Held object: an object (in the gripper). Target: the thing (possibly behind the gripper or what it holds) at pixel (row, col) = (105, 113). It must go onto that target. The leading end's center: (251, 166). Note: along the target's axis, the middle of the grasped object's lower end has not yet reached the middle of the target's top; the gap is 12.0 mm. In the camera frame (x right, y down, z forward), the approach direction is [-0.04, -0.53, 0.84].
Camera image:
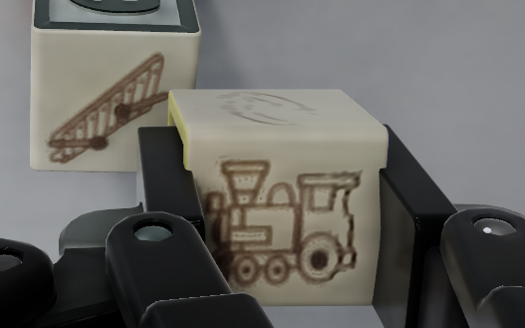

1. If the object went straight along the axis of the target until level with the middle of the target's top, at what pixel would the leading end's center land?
(241, 128)
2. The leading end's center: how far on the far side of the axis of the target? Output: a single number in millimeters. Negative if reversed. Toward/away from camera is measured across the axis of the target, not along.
9.7
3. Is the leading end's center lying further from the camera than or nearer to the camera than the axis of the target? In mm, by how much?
further, 9.7 mm
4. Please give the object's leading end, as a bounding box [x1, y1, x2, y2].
[165, 87, 340, 242]
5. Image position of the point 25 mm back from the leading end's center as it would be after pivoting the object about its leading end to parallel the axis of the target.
(276, 259)
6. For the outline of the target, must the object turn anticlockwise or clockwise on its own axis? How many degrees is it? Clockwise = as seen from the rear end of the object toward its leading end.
clockwise, 2°
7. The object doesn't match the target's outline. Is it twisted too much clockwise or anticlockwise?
anticlockwise
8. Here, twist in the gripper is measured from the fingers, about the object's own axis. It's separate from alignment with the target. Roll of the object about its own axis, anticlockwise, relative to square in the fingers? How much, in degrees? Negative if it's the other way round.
-1
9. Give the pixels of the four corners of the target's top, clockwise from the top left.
(31, 28), (203, 33), (187, 176), (29, 172)
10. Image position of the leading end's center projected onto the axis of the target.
(115, 143)
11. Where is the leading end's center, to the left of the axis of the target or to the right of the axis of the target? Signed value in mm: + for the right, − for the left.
22.5
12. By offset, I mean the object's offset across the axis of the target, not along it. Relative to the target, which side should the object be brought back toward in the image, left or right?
Left
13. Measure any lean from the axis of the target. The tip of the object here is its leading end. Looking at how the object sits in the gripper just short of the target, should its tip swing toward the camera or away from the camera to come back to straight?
Its tip should swing 19° toward the camera.
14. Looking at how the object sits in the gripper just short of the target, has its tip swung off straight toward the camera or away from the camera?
Its tip has swung 19° away from the camera.
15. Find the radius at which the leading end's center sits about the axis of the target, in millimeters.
24.5 mm
